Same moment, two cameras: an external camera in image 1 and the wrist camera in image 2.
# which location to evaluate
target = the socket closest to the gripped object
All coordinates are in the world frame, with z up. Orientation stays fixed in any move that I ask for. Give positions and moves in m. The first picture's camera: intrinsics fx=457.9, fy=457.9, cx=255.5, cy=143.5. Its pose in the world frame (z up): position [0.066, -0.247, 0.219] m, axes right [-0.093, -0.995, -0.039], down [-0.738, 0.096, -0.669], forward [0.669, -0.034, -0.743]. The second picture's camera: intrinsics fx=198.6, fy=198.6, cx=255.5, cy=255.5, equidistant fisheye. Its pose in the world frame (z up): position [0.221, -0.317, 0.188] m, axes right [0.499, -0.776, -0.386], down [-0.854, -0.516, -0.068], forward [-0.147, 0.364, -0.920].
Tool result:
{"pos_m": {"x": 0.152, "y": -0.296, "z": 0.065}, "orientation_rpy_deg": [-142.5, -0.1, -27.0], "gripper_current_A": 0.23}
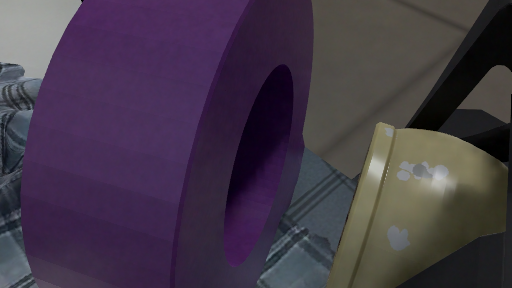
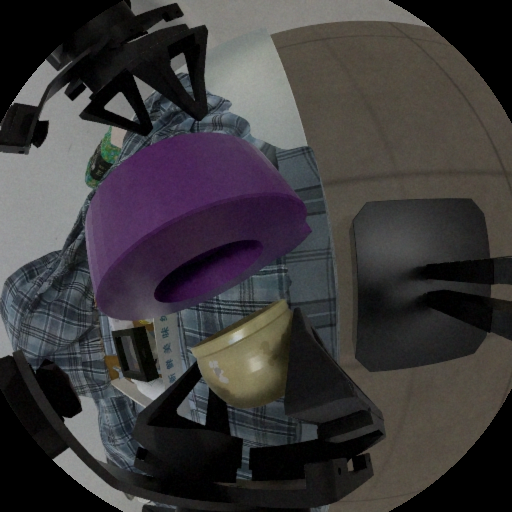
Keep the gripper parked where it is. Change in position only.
{"x": 0.000, "y": 0.000, "z": 0.000}
